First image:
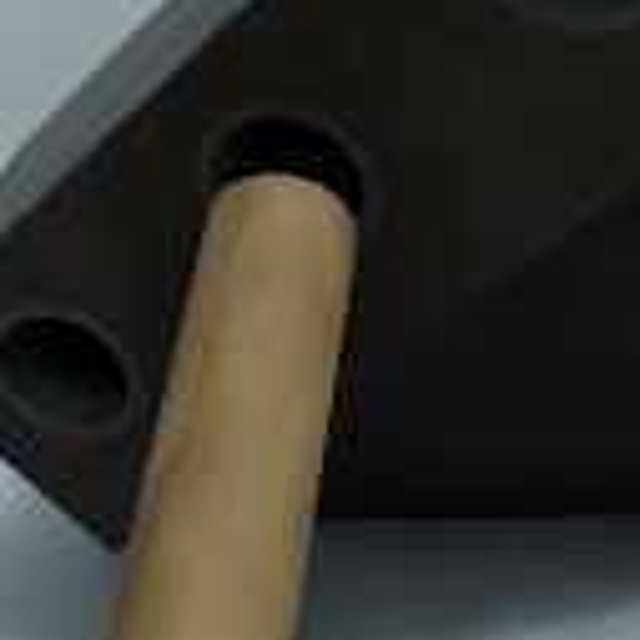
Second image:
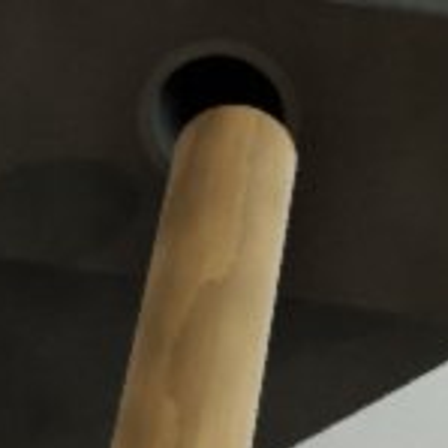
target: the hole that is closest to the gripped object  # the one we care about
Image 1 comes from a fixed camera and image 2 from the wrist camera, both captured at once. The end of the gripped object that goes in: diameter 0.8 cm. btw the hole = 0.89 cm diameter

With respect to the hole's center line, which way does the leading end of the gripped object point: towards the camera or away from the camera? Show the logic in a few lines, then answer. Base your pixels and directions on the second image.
If it were straight, the gripped object would be seen about 22° from end-on
It's seen about 31° from end-on
Its back end leans 31 - 22 = 9° away from the camera, so its leading end points towards the camera
Answer: Towards
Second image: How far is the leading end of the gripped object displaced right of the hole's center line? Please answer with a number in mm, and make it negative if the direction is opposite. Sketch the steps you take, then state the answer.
Leading end at [236, 149], hole at [218, 119]
Gap along the axis ≈ 4.8 mm
Pushed straight in, it lands at [244, 123]
Its miss has a component of 26.0 px right
Scale that way ≈ 14.85 px/mm
Offset = 26.0 / 14.85 = 1.8 mm
Answer: 1.8
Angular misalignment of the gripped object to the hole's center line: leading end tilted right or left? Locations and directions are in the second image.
Left
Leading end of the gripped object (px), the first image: [284, 216]
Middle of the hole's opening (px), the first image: [287, 184]
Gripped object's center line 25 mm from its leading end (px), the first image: [212, 576]
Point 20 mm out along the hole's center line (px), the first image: [176, 408]
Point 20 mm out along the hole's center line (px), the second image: [182, 235]
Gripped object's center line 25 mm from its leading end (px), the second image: [196, 366]
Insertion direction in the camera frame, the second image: [0.18, -0.56, 0.81]
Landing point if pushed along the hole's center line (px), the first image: [307, 168]
